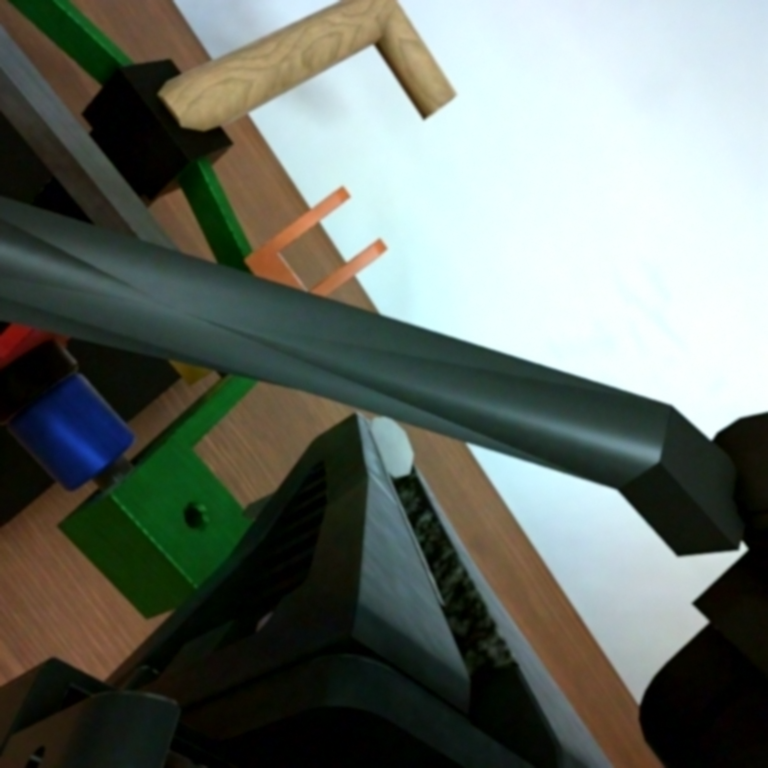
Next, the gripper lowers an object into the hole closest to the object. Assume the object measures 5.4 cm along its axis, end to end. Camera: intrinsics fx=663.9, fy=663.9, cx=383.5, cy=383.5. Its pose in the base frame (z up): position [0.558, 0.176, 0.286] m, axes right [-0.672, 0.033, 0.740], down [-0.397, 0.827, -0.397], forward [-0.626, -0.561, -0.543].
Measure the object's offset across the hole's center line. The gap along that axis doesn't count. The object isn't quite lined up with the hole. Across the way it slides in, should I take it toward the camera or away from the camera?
toward

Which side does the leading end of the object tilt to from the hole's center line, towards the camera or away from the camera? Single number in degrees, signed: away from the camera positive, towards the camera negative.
1

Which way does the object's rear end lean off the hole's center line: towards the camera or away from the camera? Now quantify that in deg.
towards, 1 degree

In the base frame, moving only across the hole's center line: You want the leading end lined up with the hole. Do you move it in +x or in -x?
+x

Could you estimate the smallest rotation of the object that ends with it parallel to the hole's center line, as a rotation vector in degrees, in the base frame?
[0, -1, 0]

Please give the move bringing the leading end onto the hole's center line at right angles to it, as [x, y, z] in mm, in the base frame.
[9.4, 0.5, 0.0]

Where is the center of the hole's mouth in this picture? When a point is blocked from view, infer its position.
(196, 516)

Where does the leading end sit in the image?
(243, 515)

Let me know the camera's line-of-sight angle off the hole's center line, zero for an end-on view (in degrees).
38 degrees

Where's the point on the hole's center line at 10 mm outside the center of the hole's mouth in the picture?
(219, 505)

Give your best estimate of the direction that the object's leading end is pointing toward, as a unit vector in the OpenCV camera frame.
[-0.73, 0.40, 0.56]

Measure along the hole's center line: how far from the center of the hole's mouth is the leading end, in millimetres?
8.1 mm

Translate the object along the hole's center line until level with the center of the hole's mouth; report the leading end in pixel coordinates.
(225, 524)

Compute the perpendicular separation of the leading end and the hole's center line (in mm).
9.4 mm
